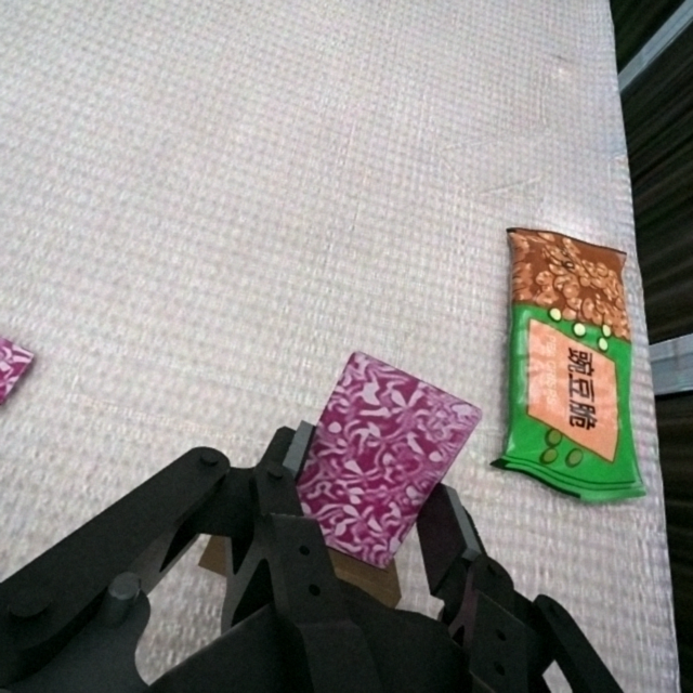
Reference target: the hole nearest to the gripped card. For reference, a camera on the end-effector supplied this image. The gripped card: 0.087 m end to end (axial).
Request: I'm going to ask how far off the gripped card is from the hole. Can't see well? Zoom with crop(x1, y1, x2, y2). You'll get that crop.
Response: crop(150, 313, 530, 693)
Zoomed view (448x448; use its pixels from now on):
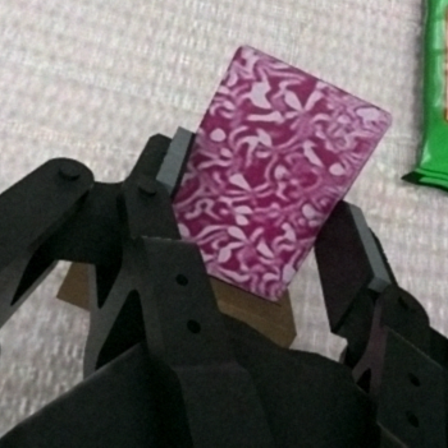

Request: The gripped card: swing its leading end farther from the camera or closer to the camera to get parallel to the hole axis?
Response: closer

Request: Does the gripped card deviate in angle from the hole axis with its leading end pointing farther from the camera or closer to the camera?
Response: farther

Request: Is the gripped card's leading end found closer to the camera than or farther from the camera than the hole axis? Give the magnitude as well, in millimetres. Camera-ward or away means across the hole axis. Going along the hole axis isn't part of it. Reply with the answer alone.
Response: closer, 2.7 mm

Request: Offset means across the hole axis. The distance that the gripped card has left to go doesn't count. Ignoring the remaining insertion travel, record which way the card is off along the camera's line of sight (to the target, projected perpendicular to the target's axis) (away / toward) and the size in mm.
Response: Toward, 2.7 mm
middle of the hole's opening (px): [198, 269]
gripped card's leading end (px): [208, 274]
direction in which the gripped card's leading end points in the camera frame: [-0.43, 0.87, 0.24]
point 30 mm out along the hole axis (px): [232, 205]
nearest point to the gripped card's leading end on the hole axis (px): [201, 264]
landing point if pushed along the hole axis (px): [206, 280]
